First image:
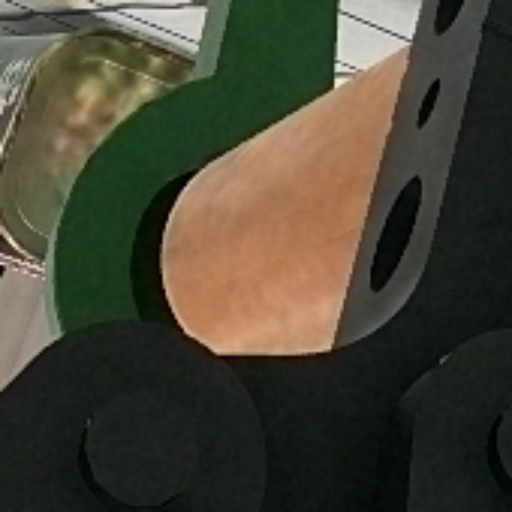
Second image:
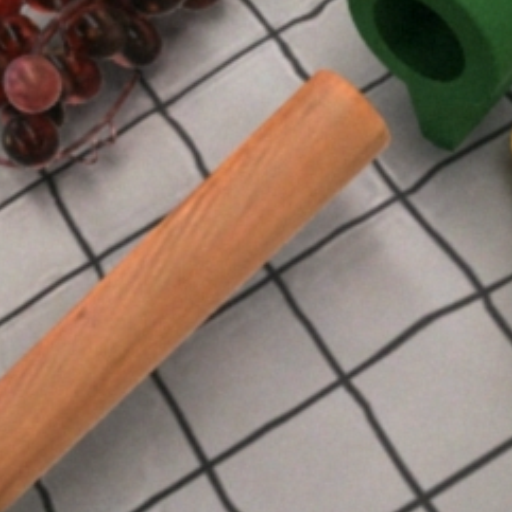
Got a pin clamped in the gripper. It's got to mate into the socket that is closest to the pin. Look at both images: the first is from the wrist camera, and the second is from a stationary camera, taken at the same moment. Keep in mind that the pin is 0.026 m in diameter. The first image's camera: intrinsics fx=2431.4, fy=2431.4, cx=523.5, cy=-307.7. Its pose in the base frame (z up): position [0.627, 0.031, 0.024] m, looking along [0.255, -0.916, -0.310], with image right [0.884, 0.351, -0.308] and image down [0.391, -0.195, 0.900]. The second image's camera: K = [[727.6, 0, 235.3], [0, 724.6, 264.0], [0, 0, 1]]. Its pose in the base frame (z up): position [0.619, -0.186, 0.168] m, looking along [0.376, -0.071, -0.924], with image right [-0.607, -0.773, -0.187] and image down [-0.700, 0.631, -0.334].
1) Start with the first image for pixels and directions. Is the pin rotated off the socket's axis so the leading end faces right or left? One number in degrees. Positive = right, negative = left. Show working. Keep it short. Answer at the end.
Leading end at (270, 259)
20 mm back along its center line: (317, 239)
If it were straight, that would be at (291, 253)
The difference has a component of 26.6 px right
At about 9.25 px/mm, that's 26.6 / 9.25 = 2.9 mm
Its rear end leans asin(2.9 / 20) = 8° that way, so its leading end points left
Answer: -8

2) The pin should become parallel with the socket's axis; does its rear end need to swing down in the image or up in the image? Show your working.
Leading end at (270, 259)
20 mm back along its center line: (317, 239)
If it were straight, that would be at (291, 253)
The difference has a component of 13.9 px up in the image
At about 9.52 px/mm, that's 13.9 / 9.52 = 1.5 mm
Its rear end leans asin(1.5 / 20) = 4° that way, so its leading end points down in the image
Answer: Down

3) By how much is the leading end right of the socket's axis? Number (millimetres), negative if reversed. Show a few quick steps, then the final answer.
Leading end at (270, 259), socket at (249, 265)
Gap along the axis ≈ 24.6 mm
Pushed straight in, it lands at (248, 265)
Its miss has a component of 0.6 px left
Scale that way ≈ 8.02 px/mm
Offset = 0.6 / 8.02 = 0.1 mm
Answer: -0.1

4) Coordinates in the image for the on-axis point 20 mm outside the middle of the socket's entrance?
(266, 260)

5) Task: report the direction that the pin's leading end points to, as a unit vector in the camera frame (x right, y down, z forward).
[-0.35, 0.31, 0.88]

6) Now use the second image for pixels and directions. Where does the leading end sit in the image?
(356, 105)

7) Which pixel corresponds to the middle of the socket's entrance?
(417, 38)

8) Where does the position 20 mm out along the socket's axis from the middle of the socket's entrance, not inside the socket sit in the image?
(367, 92)

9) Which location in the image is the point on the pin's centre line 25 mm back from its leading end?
(285, 173)

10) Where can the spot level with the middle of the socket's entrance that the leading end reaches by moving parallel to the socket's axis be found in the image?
(417, 38)

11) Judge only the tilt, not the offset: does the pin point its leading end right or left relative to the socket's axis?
Right

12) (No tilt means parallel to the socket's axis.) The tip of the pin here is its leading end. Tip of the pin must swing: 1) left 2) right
1

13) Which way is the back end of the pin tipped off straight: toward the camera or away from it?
The back end is tipped away from the camera.
